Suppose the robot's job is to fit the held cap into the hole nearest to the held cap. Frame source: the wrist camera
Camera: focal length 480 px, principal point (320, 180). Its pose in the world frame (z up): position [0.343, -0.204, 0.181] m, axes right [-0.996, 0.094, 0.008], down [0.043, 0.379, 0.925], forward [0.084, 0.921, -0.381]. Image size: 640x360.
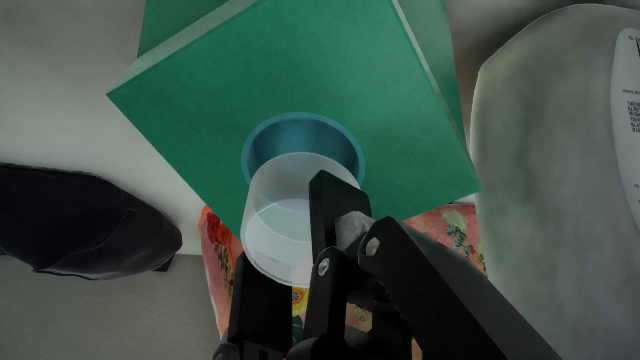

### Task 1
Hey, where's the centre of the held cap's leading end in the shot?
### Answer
(305, 200)
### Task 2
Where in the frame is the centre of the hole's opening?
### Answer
(303, 167)
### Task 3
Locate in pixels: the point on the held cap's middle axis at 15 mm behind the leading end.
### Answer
(302, 225)
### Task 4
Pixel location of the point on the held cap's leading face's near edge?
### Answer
(311, 151)
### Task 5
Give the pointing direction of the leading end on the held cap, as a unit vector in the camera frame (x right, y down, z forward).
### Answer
[0.06, -0.58, 0.81]
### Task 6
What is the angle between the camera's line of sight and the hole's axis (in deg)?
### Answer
35.7
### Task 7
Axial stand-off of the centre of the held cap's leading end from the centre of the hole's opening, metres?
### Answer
0.0155 m
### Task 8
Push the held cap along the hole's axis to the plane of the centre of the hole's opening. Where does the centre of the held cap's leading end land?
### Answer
(308, 177)
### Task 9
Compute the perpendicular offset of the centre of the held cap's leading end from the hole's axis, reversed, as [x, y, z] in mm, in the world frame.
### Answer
[1.6, -4.3, -2.6]
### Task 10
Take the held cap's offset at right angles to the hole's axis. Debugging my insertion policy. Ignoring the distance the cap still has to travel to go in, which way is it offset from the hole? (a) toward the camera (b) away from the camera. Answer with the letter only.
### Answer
b
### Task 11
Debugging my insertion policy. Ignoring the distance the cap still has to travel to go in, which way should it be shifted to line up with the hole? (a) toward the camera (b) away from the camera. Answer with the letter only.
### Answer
a
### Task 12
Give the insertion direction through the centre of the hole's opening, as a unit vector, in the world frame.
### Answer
[0.00, 0.51, -0.86]
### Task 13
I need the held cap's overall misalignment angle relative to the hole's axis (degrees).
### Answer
1.8
